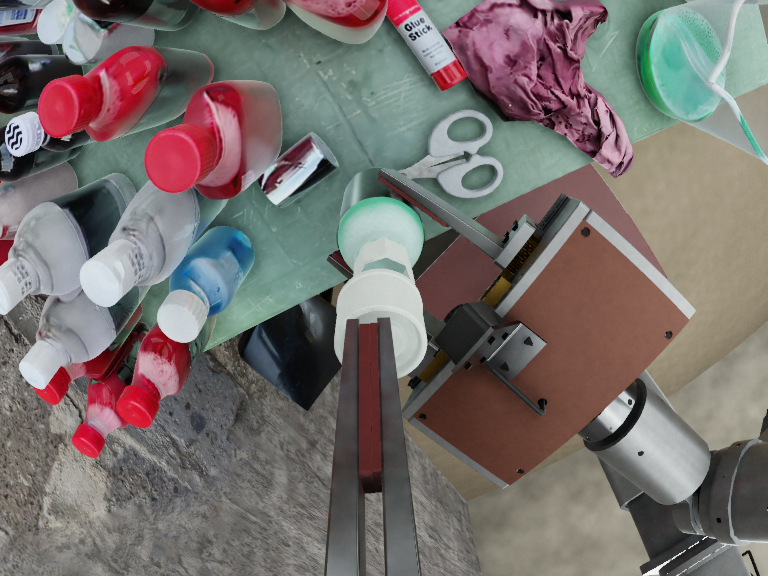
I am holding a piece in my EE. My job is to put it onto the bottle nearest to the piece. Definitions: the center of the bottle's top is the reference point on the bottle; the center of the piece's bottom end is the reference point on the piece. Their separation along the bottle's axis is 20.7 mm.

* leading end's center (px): [379, 305]
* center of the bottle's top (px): [384, 282]
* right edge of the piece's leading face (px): [421, 303]
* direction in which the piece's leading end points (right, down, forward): [-0.02, -0.45, 0.89]
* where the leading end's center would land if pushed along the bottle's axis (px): [378, 278]
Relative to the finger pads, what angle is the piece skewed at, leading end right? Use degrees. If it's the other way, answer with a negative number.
0
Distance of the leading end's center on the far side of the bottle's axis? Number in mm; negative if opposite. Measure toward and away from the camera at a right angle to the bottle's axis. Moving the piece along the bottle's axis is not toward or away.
-2
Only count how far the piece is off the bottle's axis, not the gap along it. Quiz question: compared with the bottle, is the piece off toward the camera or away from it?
Toward it
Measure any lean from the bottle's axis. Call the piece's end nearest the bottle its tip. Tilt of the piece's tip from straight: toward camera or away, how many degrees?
Away, 4°
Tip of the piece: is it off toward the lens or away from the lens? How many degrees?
Away from the lens, 4°
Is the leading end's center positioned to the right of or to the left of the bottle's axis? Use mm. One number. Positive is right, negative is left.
-3
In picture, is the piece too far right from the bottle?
No
